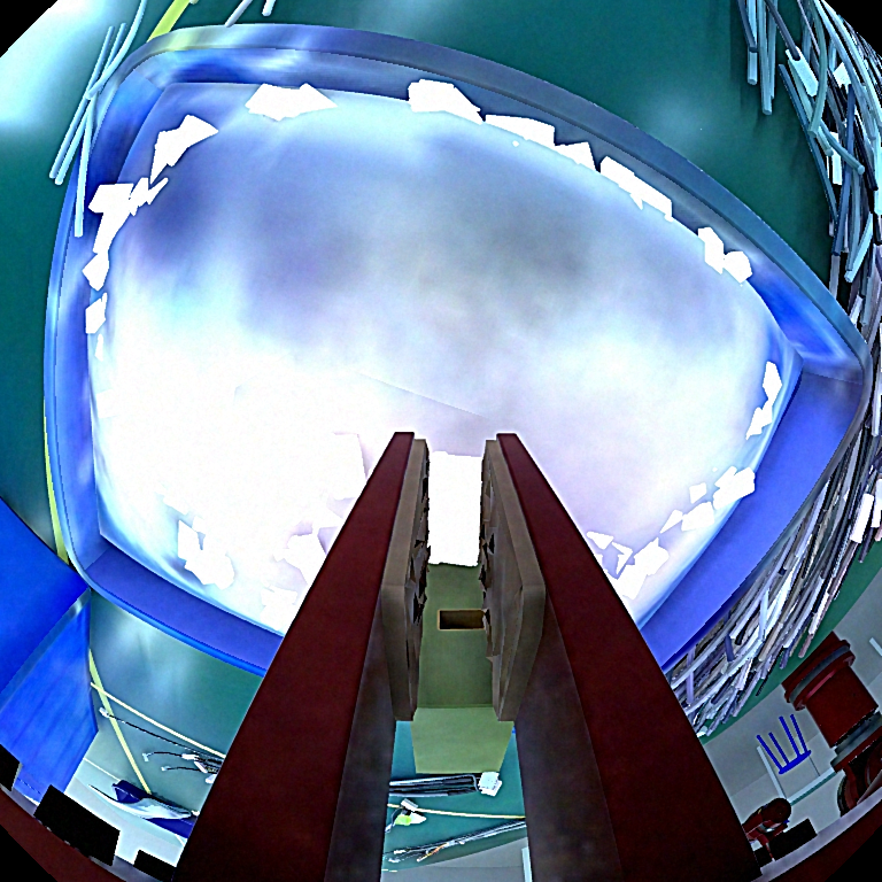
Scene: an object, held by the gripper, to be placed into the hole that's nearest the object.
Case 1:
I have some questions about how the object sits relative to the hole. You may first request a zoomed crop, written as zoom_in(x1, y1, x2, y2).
zoom_in(250, 410, 590, 750)
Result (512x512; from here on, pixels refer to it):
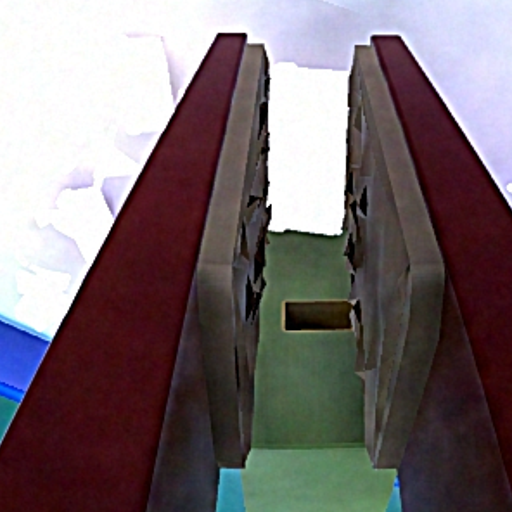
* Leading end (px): (307, 227)
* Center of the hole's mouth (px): (319, 315)
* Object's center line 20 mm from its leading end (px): (310, 73)
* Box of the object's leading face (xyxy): [264, 214, 347, 241]
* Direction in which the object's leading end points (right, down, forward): [-0.01, 0.98, 0.18]
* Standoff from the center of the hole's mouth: 0.0200 m
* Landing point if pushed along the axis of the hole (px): (303, 330)

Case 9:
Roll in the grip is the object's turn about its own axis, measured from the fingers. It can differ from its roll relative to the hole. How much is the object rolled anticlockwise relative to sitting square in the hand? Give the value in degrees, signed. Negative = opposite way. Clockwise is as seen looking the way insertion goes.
-16

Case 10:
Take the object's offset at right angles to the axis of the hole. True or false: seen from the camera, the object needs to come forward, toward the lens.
False

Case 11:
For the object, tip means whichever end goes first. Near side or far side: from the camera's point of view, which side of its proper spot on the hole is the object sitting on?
Near side

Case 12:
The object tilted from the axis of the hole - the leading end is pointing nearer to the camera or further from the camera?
Nearer

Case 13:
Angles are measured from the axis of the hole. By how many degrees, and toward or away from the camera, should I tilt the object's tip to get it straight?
12 degrees, away from the camera.

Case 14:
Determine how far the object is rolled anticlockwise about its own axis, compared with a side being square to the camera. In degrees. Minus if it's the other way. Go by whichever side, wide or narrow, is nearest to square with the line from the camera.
-14

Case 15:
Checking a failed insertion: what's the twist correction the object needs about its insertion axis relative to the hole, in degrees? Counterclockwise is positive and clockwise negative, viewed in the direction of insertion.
17°

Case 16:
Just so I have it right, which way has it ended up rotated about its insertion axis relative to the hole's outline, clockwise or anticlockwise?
Clockwise

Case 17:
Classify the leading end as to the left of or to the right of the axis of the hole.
Left
